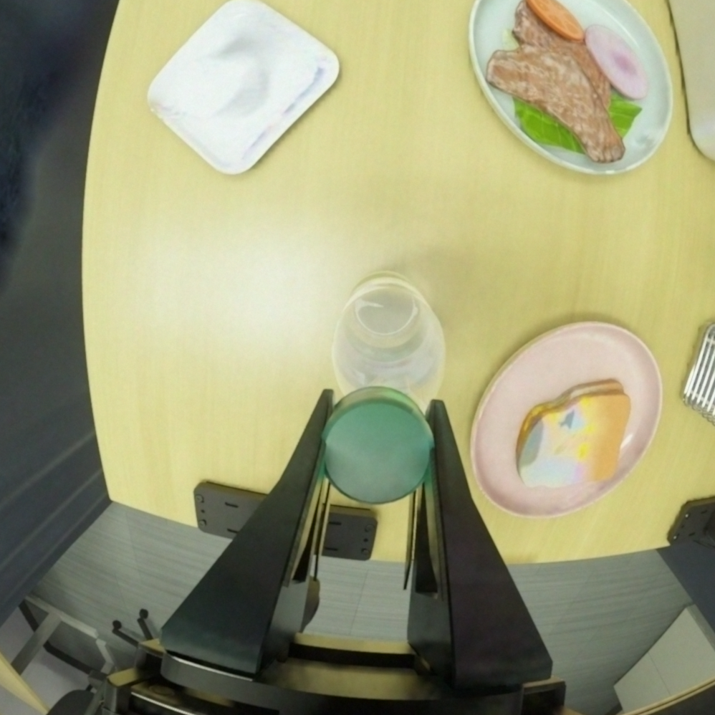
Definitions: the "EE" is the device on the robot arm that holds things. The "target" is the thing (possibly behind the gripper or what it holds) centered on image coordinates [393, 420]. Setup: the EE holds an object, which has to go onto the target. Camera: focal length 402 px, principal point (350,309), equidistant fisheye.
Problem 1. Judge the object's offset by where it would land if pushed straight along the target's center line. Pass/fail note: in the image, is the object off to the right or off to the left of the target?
Off to the left
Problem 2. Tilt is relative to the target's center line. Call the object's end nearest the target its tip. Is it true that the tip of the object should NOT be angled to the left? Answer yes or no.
yes
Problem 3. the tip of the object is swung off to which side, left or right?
left
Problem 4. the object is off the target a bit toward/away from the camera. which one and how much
toward, 3.0 mm
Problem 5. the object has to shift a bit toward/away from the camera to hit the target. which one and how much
away, 3.0 mm
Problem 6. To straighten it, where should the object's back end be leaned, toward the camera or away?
It should be leaned away from the camera.
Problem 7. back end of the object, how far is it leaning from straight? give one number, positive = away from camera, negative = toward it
-15°
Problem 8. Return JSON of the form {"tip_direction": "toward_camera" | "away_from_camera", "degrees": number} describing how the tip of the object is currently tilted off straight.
{"tip_direction": "away_from_camera", "degrees": 15}
